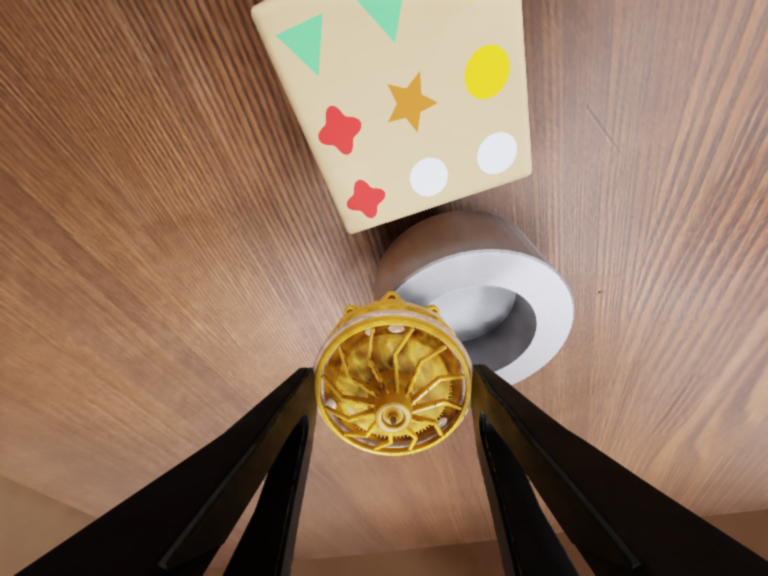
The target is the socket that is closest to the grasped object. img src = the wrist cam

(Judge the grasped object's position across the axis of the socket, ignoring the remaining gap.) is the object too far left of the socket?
yes
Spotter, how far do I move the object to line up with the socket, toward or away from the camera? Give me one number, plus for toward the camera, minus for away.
-9.2 mm
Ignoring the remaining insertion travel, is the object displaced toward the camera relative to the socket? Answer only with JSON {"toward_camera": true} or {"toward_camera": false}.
{"toward_camera": true}
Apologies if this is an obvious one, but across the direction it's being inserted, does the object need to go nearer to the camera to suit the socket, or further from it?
further
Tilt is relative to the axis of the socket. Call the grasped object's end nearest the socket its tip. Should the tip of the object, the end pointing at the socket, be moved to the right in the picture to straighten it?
Yes
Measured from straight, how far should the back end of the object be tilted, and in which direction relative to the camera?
19°, away from the camera
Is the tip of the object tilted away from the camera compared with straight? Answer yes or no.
yes
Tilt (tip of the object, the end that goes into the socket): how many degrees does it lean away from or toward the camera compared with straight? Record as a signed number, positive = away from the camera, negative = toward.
19°
